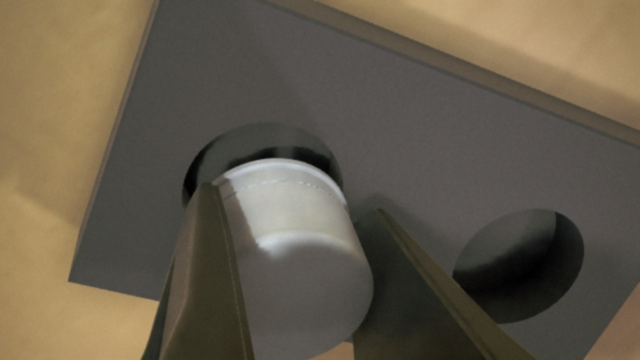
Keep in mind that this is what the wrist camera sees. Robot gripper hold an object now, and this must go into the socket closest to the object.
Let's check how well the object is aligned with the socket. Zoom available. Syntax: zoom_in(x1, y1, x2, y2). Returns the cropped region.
zoom_in(60, 60, 360, 360)
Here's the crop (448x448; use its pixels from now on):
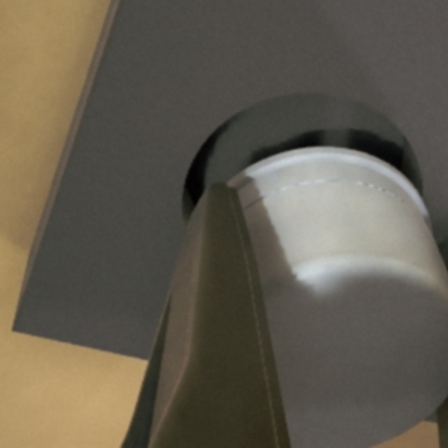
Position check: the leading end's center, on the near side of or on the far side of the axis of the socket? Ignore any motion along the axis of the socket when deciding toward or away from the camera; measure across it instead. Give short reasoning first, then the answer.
Leading end at (313, 247), socket at (305, 203)
Gap along the axis ≈ 6.1 mm
Pushed straight in, it lands at (308, 224)
Its miss has a component of 21.1 px to the far side
Scale that way ≈ 6.21 px/mm
Offset = 21.1 / 6.21 = 3.4 mm
Answer: Far side
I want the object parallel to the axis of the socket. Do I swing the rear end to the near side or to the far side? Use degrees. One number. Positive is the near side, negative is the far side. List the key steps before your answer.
If it were straight, the object would be seen about 32° from end-on
It's seen about 38° from end-on
Its rear end leans 38 - 32 = 6° to the far side, so its leading end points to the near side
Answer: 6
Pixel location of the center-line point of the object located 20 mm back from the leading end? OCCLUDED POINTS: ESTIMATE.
(336, 347)
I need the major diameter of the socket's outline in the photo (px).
242 px
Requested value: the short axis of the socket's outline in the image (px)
208 px
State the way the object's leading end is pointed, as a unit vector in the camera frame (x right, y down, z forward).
[-0.19, -0.54, 0.82]
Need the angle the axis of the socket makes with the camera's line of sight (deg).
30 degrees
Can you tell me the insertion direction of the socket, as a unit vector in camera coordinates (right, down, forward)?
[-0.18, -0.47, 0.87]
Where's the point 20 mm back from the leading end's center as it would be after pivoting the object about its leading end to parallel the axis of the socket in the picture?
(334, 336)
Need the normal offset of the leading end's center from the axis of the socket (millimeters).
3.4 mm
